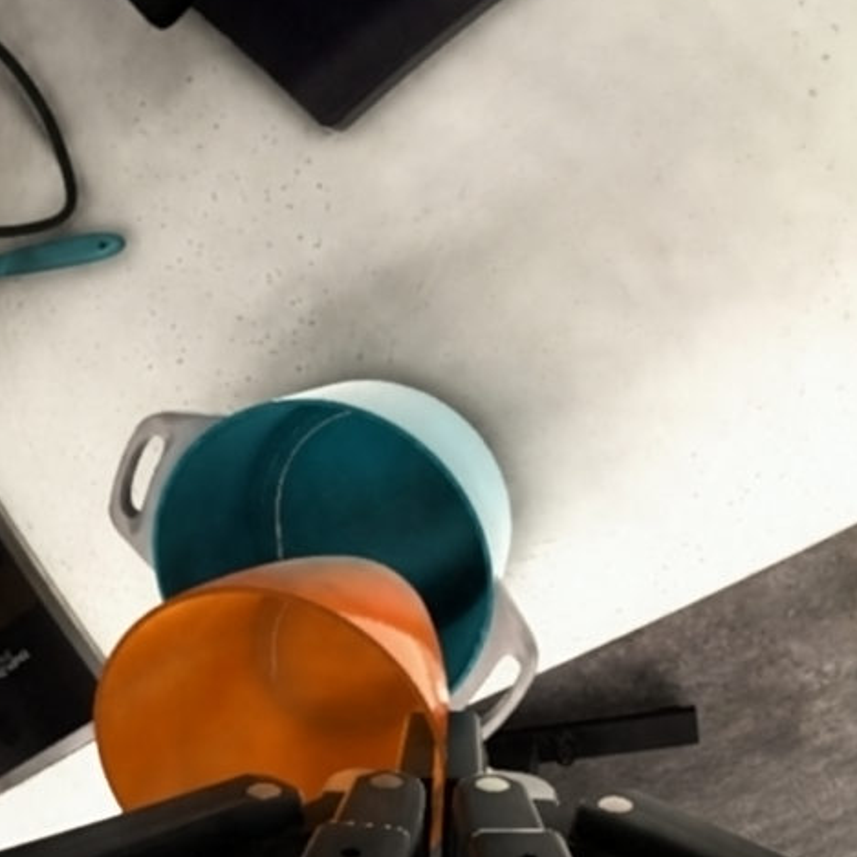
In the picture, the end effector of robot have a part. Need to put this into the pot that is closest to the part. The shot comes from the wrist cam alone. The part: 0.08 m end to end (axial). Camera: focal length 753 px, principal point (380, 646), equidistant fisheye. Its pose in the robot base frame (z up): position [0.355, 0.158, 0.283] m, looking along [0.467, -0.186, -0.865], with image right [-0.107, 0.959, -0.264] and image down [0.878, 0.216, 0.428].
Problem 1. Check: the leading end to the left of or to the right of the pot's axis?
Right
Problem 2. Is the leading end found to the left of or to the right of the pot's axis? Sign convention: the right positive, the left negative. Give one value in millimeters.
16.5
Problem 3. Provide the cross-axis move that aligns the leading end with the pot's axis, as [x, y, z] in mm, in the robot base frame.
[-9.6, -17.7, 0.0]
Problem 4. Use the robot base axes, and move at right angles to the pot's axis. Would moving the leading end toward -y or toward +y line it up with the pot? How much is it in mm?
-y, 17.7 mm
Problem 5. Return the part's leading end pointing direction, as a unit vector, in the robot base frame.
[0.09, -0.05, -0.99]
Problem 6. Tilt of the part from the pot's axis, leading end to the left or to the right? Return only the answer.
Left
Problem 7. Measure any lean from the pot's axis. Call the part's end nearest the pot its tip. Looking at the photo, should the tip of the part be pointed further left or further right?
It should be pointed further right.
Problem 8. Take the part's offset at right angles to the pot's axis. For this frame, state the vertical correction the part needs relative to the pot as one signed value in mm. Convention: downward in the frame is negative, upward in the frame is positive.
+11.5 mm
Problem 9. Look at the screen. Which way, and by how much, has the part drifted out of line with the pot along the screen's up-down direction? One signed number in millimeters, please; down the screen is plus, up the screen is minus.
+11.5 mm
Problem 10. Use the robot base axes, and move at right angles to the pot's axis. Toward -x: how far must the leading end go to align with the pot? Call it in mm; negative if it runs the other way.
9.6
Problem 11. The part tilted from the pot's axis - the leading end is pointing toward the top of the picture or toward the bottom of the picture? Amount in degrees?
Down, 5 degrees
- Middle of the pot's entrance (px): (310, 581)
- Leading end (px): (351, 636)
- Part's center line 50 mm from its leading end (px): (300, 708)
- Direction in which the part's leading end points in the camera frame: [0.21, -0.35, 0.91]
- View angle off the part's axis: 25 degrees
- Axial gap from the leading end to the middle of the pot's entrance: 11.0 mm
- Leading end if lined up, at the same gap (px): (297, 594)
